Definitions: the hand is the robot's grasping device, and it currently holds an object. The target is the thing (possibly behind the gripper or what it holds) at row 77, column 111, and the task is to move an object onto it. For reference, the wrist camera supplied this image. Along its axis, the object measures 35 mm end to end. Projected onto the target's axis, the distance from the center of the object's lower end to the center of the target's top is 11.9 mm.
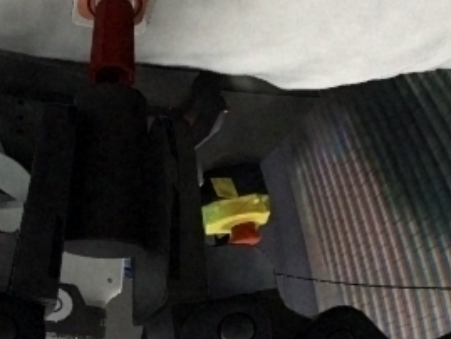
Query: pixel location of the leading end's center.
(110, 104)
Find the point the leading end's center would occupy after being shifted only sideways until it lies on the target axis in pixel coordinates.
(110, 114)
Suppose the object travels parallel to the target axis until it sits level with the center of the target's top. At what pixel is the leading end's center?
(112, 66)
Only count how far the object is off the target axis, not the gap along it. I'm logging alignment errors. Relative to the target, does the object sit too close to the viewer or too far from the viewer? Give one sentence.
It sits too close to the viewer.
